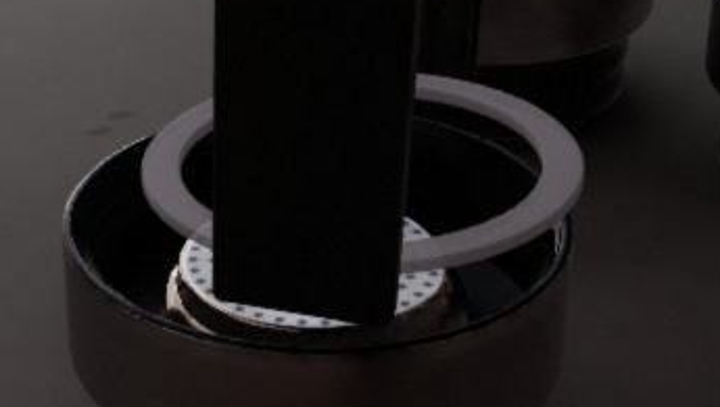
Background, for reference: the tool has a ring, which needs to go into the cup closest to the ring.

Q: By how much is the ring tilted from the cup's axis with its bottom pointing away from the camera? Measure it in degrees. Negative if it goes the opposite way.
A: -1
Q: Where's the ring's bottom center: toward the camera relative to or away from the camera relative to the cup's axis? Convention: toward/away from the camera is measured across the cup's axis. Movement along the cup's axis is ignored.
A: away
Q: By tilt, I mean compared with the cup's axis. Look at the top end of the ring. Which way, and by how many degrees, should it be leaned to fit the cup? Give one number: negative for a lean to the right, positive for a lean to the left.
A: -2°
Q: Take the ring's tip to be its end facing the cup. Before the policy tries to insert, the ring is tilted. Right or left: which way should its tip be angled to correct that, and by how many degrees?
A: Left, 2 degrees
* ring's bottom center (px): [358, 169]
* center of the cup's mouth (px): [313, 213]
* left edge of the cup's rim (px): [75, 208]
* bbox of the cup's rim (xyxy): [75, 111, 559, 343]
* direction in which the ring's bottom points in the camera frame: [0.07, 0.90, 0.43]
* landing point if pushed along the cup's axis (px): [358, 201]
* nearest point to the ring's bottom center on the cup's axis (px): [314, 181]
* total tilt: 2°
